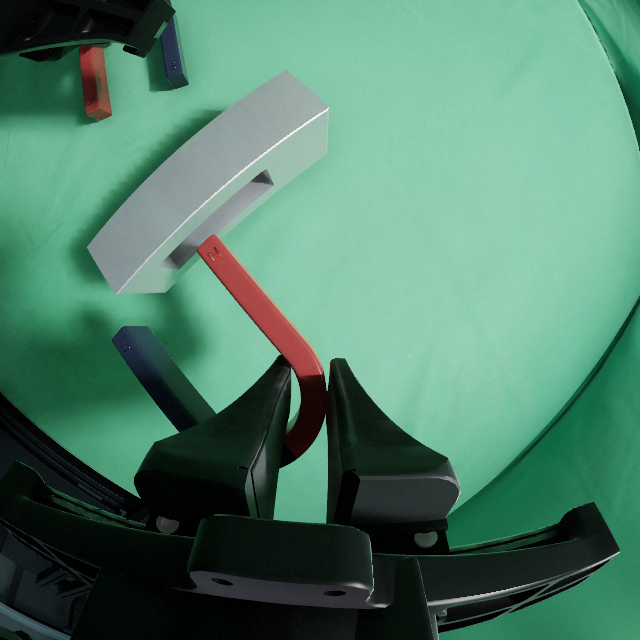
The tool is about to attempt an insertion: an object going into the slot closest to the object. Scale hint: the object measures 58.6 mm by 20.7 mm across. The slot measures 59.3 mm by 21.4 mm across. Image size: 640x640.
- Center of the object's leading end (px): [167, 290]
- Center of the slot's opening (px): [217, 222]
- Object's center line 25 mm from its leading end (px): [204, 339]
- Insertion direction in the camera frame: [-0.64, -0.77, -0.07]
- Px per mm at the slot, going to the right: 2.3
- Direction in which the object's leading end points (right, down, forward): [-0.65, -0.76, 0.01]
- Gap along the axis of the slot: 11.7 mm
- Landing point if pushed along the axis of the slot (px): [152, 268]

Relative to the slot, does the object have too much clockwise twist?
Yes.

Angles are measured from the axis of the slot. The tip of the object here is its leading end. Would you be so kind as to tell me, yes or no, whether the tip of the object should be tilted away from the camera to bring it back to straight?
No

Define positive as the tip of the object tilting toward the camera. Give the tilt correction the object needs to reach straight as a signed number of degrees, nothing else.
4.6

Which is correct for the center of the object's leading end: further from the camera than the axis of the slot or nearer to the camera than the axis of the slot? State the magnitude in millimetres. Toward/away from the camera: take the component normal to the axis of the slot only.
5.0 mm nearer

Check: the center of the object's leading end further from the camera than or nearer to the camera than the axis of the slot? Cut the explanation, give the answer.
Nearer

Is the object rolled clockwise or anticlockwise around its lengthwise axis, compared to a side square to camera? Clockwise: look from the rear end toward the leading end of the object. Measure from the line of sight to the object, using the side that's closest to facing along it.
Anticlockwise
